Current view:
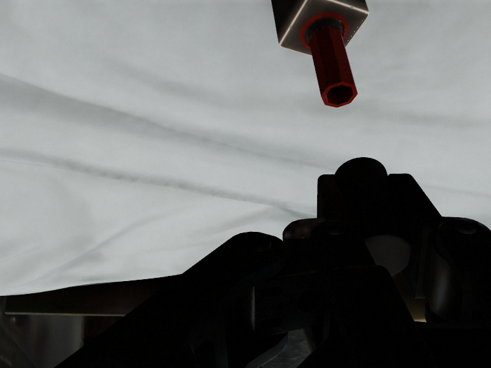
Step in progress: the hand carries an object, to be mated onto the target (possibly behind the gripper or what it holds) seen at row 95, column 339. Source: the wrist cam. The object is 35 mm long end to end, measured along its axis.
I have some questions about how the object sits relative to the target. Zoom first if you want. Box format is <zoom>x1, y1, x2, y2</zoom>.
<zoom>180, 68, 480, 368</zoom>
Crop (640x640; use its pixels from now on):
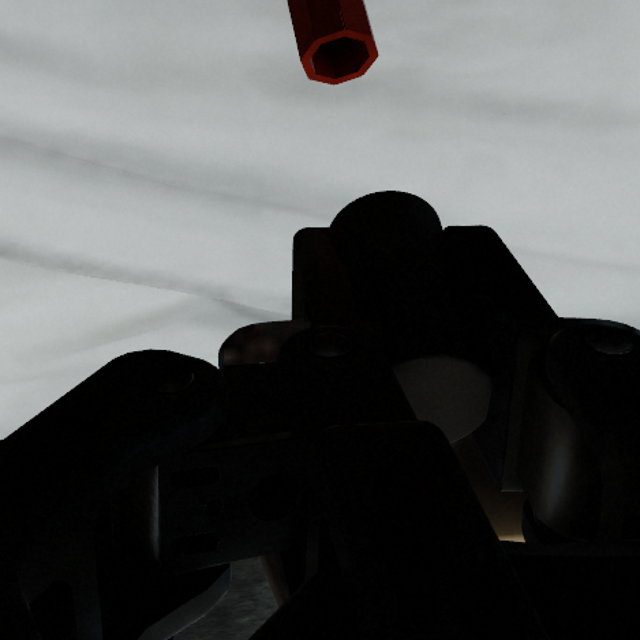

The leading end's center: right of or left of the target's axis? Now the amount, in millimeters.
0.0 mm

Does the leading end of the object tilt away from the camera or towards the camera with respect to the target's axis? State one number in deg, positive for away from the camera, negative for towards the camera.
18

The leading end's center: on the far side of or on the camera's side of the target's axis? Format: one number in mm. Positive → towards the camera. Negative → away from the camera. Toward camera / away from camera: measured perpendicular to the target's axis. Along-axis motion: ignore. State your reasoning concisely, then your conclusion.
Leading end at (383, 235), target at (339, 58)
Gap along the axis ≈ 32.5 mm
Pushed straight on, it lands at (343, 74)
Its miss has a component of 17.3 px away from the camera
Scale that way ≈ 4.07 px/mm
Offset = 17.3 / 4.07 = 4.3 mm
Answer: -4.3

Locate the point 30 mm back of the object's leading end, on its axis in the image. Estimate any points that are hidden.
(420, 377)

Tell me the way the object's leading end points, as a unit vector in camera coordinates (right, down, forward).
[0.01, -0.62, 0.79]

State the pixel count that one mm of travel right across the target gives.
6.3

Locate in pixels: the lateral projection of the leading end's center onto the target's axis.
(379, 220)

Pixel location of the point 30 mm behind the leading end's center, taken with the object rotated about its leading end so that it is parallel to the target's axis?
(428, 418)
